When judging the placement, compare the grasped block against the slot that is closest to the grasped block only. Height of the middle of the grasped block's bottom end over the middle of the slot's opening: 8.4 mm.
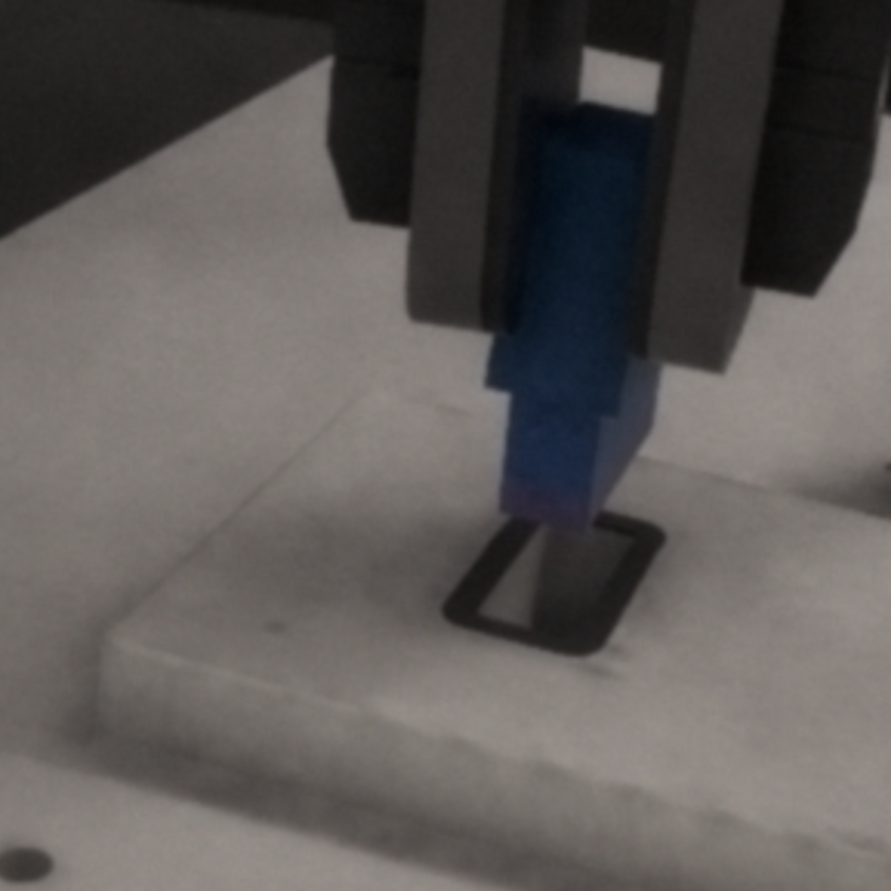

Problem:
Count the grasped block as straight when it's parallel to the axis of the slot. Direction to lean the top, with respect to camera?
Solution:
Away from the camera.
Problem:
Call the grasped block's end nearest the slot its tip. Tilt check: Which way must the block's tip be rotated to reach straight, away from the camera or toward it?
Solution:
The tip must be rotated 4.0° toward the camera.
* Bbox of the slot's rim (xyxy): [470, 508, 640, 640]
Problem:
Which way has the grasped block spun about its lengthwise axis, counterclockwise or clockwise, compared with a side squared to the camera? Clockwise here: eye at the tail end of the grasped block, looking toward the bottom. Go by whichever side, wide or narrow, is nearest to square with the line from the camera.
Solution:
Clockwise
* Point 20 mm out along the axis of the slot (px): (600, 324)
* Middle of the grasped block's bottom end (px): (578, 469)
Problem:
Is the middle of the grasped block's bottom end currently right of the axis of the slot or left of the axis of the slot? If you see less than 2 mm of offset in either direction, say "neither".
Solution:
neither
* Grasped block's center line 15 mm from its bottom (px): (602, 285)
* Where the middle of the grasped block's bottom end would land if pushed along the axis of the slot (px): (561, 571)
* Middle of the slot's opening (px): (559, 570)
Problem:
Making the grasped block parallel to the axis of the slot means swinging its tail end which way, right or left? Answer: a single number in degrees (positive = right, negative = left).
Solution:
1.8
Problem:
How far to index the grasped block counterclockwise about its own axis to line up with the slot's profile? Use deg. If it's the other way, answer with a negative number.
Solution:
0.8
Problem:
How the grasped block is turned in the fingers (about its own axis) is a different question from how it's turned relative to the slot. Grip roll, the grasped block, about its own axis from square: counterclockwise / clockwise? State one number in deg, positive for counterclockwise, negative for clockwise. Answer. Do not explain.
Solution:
-5.7
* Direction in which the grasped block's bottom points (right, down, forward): [-0.13, 0.91, 0.38]
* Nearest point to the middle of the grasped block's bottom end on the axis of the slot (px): (576, 469)
